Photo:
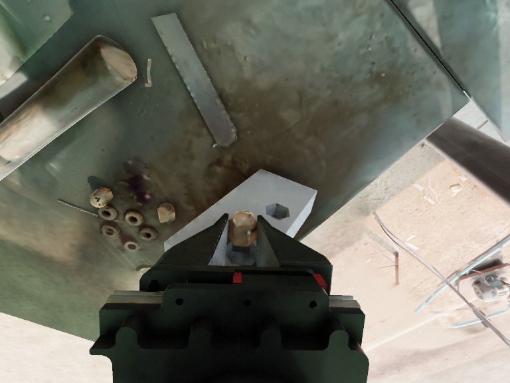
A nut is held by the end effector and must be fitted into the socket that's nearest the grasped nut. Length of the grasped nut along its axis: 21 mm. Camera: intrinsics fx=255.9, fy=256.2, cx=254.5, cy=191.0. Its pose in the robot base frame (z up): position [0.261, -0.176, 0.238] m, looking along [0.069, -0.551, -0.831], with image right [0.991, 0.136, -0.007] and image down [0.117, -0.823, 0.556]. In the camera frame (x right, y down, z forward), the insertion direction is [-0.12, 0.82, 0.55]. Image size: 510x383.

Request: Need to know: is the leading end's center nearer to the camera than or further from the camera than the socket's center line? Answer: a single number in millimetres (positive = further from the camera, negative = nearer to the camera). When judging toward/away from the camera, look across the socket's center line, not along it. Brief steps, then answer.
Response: Leading end at (241, 238), socket at (241, 251)
Gap along the axis ≈ 6.5 mm
Pushed straight in, it lands at (240, 245)
Its miss has a component of 5.7 px further from the camera
Scale that way ≈ 1.1 px/mm
Offset = 5.7 / 1.1 = 5.2 mm
Final answer: +5.2
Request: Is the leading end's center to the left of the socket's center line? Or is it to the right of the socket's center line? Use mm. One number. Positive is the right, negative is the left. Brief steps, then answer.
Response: Leading end at (241, 238), socket at (241, 251)
Gap along the axis ≈ 6.5 mm
Pushed straight in, it lands at (240, 245)
Its miss has a component of 1.7 px to the left
Scale that way ≈ 1.48 px/mm
Offset = 1.7 / 1.48 = 1.1 mm
Final answer: -1.1
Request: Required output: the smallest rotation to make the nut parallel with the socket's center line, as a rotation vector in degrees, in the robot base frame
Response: [4, 0, -1]
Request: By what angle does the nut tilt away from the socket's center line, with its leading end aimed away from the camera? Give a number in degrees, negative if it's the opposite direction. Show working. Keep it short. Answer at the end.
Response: If it were straight, the nut would be seen about 46° from end-on
It's seen about 50° from end-on
Its tail end leans 50 - 46 = 4° further from the camera, so its leading end points nearer to the camera
Final answer: -4
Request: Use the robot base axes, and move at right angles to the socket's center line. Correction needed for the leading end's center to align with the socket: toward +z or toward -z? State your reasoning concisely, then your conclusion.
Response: Move to the right ≈ 1.1 mm, along [1.00, 0.01, 0.05]
Move further from the camera ≈ -5.2 mm, along [0.05, 0.00, -1.00]
z: 1.1 × 0.05 + -5.2 × -1.0 = 5.3 mm
Final answer: +z
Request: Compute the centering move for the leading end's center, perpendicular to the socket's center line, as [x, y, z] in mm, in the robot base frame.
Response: [0.9, 0.0, 5.2]
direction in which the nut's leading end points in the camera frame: [-0.10, 0.86, 0.49]
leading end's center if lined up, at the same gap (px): (242, 244)
